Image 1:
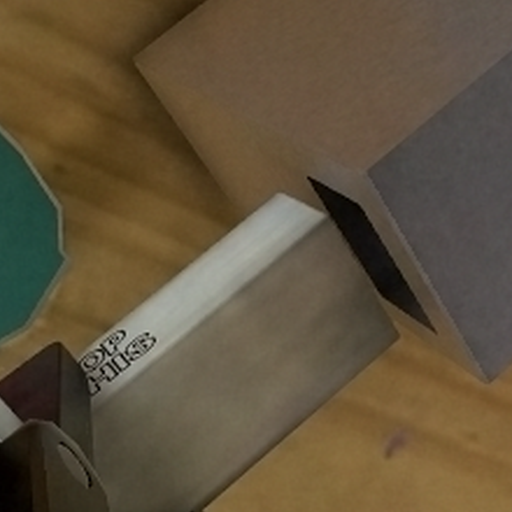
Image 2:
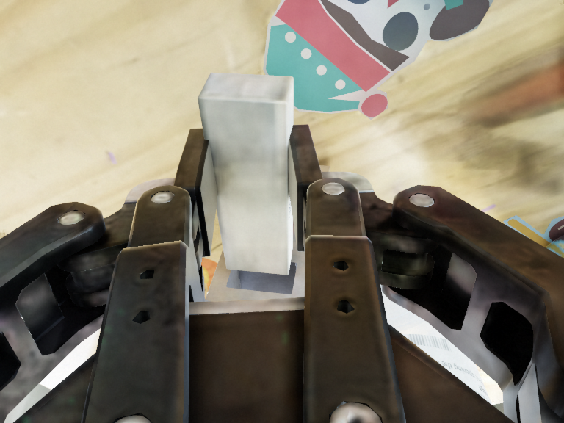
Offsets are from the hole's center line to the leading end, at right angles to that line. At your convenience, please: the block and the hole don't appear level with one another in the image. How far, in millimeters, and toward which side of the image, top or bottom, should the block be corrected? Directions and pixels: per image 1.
Toward the bottom, 1.9 mm
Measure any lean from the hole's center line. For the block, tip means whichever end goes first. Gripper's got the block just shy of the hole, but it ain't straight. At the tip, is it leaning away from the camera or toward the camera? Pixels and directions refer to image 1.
Away
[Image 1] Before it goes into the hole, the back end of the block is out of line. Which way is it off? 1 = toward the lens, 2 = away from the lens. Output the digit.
1
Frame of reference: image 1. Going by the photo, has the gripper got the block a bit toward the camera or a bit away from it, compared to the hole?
A bit away from the camera, 5.9 mm.
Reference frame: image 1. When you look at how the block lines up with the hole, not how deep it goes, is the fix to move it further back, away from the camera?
No
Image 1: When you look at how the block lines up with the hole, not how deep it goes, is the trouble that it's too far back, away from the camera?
Yes
